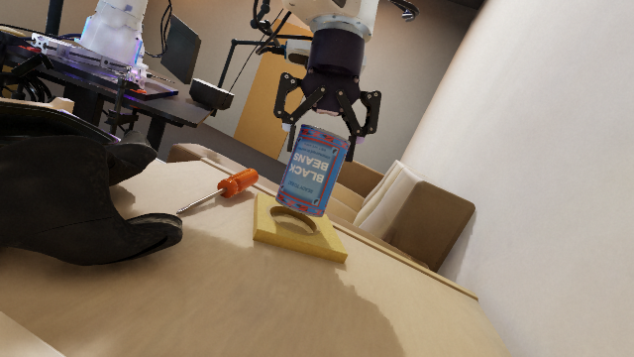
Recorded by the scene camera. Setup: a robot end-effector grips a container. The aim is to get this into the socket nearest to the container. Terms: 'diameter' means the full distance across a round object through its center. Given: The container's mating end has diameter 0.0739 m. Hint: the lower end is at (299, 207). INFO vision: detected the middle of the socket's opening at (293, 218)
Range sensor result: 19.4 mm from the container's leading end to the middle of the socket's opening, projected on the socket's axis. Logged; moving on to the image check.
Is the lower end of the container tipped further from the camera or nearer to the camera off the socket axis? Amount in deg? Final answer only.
Nearer, 9°
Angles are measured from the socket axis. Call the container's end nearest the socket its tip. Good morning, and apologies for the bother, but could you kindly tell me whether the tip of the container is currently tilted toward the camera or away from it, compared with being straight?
Toward
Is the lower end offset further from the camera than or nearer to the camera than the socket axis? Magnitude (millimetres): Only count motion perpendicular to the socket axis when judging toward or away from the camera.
Unclear from this view: somewhere between 13.0 mm nearer and 3.0 mm further. I'd look again from closer, or from another side.
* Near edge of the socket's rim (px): (289, 228)
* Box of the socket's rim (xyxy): [269, 206, 316, 233]
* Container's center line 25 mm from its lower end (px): (305, 191)
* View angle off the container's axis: 80°
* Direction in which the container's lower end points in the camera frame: [-0.35, 0.94, 0.05]
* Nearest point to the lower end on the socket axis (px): (298, 207)
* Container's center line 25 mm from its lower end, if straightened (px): (305, 192)
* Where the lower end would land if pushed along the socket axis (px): (293, 219)
